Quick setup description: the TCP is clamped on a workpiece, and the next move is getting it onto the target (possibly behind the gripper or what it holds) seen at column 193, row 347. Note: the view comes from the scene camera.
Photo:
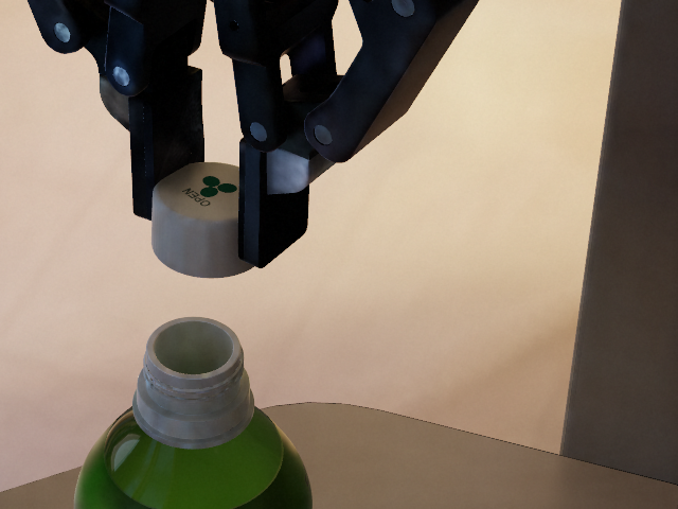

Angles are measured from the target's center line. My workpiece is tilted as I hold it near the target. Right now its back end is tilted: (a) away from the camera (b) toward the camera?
a
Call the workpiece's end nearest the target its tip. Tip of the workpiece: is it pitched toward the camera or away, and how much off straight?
Toward, 5.4°
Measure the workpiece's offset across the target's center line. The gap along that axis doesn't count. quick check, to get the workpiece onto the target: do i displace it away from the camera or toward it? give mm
toward the camera, 8.2 mm
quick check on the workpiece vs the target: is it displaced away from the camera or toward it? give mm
away from the camera, 8.2 mm
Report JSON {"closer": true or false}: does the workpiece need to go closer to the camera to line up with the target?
{"closer": true}
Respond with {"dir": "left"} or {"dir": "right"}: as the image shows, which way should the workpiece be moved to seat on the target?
{"dir": "left"}
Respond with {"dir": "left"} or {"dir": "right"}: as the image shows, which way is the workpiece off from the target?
{"dir": "right"}
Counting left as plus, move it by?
4.1 mm
